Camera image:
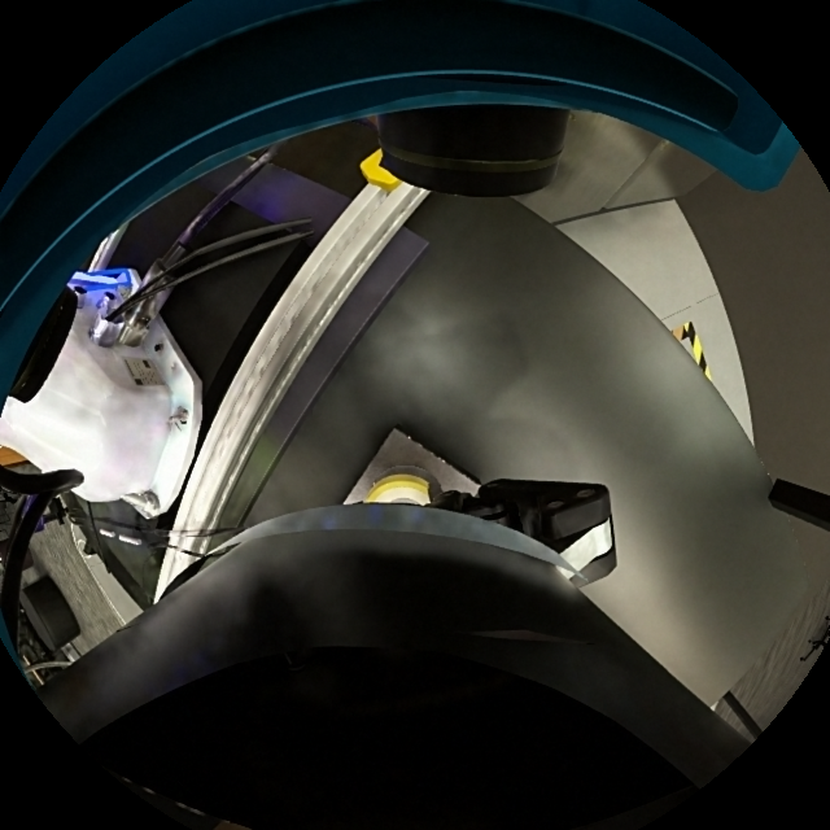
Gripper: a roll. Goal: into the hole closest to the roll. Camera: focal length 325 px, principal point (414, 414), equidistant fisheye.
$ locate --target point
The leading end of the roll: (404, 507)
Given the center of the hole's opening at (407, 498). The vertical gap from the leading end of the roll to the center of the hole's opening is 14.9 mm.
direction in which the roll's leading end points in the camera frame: [-0.01, -0.07, 1.00]
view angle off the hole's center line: 20°
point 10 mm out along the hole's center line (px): (405, 503)
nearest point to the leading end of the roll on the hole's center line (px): (404, 506)
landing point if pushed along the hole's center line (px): (406, 498)

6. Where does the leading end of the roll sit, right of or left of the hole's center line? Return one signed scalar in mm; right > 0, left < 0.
0
